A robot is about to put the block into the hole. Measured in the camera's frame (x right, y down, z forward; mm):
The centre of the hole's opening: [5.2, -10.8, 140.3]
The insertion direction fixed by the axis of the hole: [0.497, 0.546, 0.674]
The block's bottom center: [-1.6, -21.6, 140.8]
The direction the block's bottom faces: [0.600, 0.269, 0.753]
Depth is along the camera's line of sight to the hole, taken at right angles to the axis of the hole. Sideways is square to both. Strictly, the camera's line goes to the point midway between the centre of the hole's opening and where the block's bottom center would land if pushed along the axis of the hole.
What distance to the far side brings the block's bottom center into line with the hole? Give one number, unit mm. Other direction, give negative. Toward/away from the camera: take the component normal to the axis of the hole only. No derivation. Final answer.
-9
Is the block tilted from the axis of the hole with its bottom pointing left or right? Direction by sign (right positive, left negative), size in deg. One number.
14.2
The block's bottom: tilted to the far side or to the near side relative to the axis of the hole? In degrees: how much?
Far side, 10.6 deg
